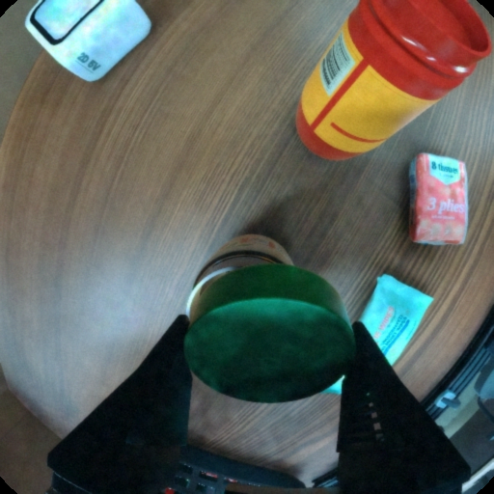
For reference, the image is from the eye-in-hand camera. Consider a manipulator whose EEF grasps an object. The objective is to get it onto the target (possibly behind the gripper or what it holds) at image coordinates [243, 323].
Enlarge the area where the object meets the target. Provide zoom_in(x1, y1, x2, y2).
zoom_in(90, 160, 360, 430)
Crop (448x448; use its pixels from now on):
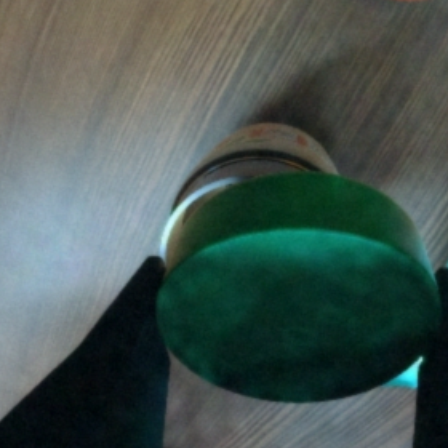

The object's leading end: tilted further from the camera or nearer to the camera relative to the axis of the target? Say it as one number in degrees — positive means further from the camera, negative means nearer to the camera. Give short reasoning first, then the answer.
If it were straight, the object would be seen about 32° from end-on
It's seen about 45° from end-on
Its back end leans 45 - 32 = 13° further from the camera, so its leading end points nearer to the camera
Answer: -13

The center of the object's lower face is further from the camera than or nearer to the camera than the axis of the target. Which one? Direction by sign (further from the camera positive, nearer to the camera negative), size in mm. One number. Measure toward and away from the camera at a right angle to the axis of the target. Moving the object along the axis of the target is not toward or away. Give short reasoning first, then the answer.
Leading end at (299, 281), target at (255, 270)
Gap along the axis ≈ 11.9 mm
Pushed straight on, it lands at (298, 260)
Its miss has a component of 13.0 px nearer to the camera
Scale that way ≈ 2.92 px/mm
Offset = 13.0 / 2.92 = 4.5 mm
Answer: -4.5

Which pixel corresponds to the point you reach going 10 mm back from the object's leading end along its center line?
(298, 309)

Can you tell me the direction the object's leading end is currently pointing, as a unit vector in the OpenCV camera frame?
[0.09, -0.42, 0.90]

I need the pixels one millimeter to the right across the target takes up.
3.4

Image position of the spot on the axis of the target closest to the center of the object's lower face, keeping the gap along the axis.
(251, 291)
